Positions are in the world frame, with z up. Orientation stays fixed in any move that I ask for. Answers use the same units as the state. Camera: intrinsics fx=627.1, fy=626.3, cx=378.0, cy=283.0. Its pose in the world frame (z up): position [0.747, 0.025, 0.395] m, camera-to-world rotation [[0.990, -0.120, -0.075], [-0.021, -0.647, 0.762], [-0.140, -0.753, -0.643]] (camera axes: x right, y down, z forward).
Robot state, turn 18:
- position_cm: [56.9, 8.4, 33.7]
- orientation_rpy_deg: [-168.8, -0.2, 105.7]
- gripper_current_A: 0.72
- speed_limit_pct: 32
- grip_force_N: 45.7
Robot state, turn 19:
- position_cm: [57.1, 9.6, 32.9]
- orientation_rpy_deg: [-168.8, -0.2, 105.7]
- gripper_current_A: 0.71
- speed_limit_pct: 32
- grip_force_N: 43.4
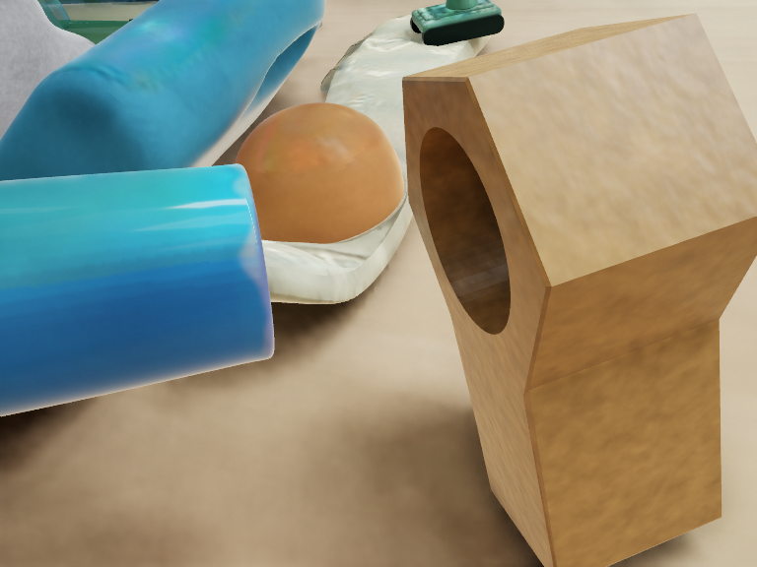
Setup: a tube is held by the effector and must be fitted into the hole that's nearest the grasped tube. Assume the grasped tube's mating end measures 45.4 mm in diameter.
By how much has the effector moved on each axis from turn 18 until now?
[0.2, 1.2, -0.8]

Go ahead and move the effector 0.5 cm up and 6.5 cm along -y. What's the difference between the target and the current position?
[0.0, -6.5, 0.5]

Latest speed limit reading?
32%

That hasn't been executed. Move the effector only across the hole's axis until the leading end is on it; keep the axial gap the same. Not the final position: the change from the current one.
[0.2, -0.7, -0.4]
